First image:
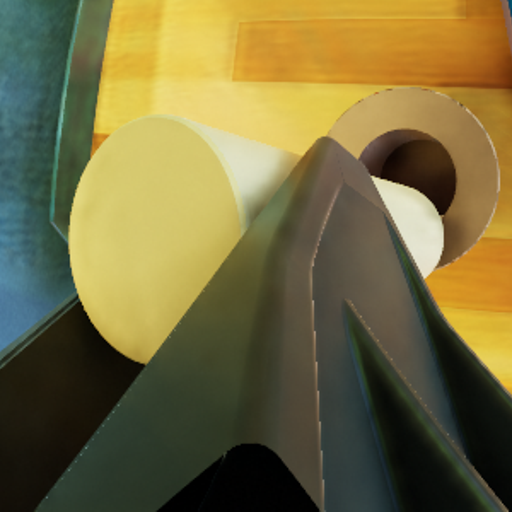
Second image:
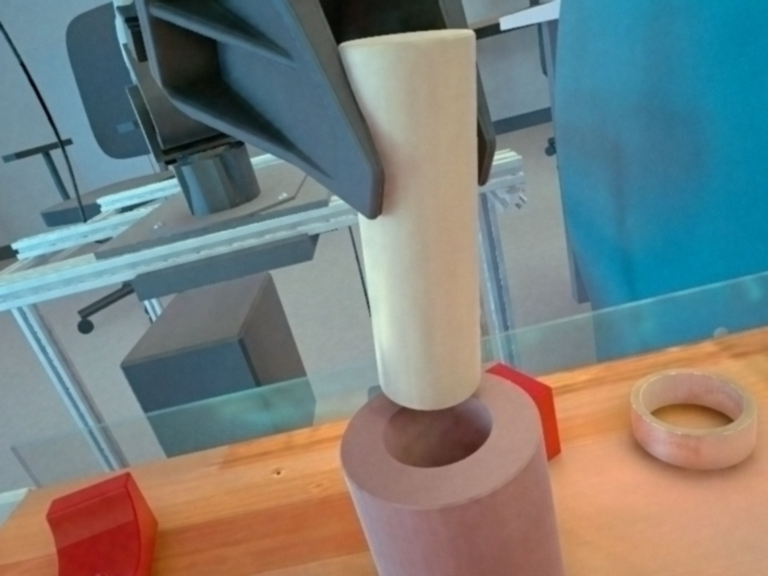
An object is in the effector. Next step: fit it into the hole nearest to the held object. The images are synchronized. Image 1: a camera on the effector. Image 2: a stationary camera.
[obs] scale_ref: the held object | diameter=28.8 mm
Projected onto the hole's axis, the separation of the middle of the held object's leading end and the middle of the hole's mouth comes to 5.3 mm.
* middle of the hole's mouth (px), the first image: [403, 181]
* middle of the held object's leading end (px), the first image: [392, 237]
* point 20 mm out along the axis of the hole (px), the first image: [391, 181]
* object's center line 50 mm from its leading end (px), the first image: [305, 241]
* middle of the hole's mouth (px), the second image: [436, 427]
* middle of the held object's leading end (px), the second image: [429, 377]
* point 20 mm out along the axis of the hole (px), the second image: [420, 363]
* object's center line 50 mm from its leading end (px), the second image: [417, 213]
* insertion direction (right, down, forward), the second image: [0.24, 0.89, 0.39]
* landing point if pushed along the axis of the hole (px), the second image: [433, 392]
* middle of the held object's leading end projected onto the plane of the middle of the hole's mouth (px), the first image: [395, 235]
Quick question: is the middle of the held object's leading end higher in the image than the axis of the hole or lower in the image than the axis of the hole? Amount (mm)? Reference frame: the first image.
lower, 15.2 mm
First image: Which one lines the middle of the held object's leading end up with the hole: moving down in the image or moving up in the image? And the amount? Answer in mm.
up, 15.2 mm
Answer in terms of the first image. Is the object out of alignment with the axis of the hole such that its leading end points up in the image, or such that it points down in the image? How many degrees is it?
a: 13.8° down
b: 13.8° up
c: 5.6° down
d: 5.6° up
c
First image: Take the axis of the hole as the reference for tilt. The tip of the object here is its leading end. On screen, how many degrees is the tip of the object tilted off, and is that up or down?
5.6°, down
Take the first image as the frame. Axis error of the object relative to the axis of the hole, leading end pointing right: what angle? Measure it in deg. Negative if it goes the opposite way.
7.5
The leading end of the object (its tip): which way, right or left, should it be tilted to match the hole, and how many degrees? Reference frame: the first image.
Left, 7.5°
